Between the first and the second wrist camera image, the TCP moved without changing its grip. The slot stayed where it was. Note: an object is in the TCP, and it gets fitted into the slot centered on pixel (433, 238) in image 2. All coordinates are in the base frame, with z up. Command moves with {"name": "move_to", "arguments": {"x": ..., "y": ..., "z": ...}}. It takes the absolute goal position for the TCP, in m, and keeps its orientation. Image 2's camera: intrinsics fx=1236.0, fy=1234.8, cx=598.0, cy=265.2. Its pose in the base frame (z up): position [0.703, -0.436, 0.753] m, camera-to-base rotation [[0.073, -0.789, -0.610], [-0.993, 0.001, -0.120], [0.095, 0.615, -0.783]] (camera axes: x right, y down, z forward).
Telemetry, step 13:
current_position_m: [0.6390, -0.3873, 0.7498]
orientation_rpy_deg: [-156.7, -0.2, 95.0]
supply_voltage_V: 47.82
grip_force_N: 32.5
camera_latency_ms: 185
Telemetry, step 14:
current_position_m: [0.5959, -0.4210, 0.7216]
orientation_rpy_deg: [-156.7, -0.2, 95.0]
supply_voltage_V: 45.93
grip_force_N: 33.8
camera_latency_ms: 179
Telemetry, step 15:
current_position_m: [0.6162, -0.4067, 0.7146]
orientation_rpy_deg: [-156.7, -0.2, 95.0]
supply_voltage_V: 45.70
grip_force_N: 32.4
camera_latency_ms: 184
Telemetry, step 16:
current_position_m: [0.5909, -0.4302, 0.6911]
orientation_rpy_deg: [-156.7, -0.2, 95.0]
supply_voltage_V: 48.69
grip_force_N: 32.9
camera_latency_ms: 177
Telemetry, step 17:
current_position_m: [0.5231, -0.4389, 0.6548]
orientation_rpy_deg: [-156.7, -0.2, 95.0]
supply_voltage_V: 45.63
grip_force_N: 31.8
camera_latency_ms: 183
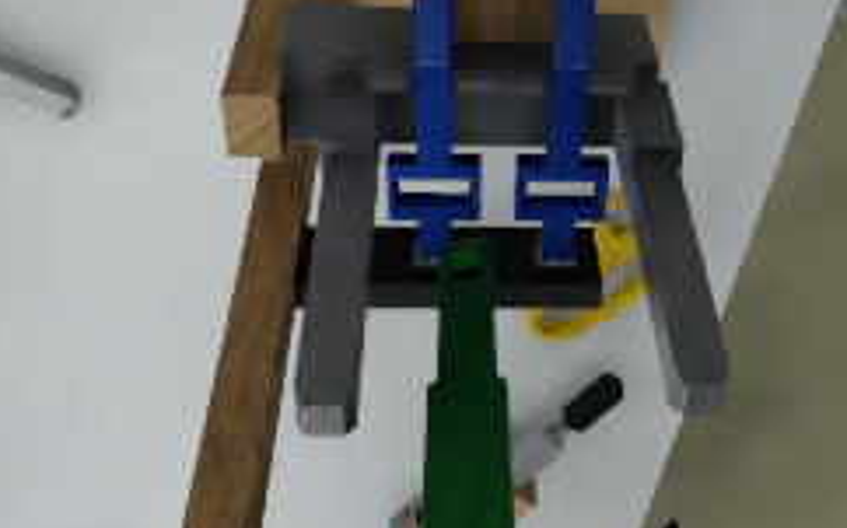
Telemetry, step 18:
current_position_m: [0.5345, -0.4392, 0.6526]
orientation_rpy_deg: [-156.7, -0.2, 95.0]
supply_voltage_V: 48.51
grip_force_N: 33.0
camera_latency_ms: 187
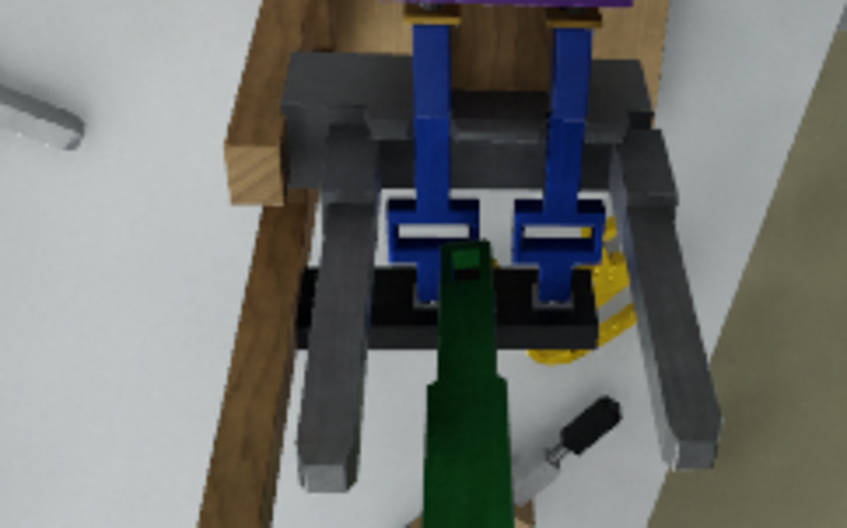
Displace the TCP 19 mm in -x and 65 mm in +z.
{"name": "move_to", "arguments": {"x": 0.5155, "y": -0.4392, "z": 0.7176}}
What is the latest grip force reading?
33.0 N
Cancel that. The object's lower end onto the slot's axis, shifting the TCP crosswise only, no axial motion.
{"name": "move_to", "arguments": {"x": 0.5347, "y": -0.4313, "z": 0.6526}}
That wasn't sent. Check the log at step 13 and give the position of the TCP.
[0.6390, -0.3873, 0.7498]
